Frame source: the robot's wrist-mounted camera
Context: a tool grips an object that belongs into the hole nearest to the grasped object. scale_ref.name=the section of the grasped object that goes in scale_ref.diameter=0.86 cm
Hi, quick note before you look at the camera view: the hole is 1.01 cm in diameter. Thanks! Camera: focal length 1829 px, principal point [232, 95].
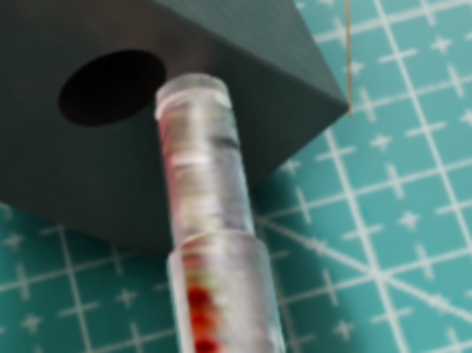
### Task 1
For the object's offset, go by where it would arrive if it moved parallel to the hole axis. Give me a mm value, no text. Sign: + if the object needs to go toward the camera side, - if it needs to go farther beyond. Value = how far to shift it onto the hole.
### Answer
3
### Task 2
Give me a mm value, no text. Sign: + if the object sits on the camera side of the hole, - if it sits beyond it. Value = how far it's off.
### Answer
-3
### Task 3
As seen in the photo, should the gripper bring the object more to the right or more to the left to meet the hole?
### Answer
It should bring it more to the left.
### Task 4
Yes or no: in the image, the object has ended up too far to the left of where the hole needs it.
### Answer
No
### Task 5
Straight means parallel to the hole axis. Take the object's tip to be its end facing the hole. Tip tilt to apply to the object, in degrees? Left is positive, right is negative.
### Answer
+13°
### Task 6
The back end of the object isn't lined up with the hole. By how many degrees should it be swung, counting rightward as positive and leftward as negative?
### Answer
+13°
